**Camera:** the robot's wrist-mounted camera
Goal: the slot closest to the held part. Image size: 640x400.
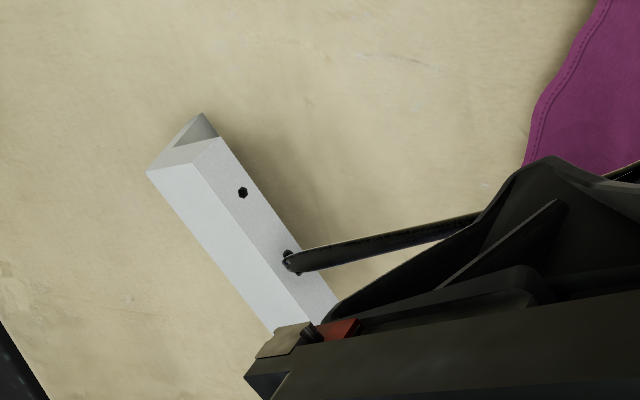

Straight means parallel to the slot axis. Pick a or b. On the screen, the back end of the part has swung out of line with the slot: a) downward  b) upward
b
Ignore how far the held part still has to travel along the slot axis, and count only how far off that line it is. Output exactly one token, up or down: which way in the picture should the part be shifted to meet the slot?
up
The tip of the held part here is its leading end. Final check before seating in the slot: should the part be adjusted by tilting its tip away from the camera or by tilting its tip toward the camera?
It should be adjusted by tilting its tip 2° toward the camera.
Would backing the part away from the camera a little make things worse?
No
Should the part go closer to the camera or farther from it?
Farther
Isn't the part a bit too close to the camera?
Yes
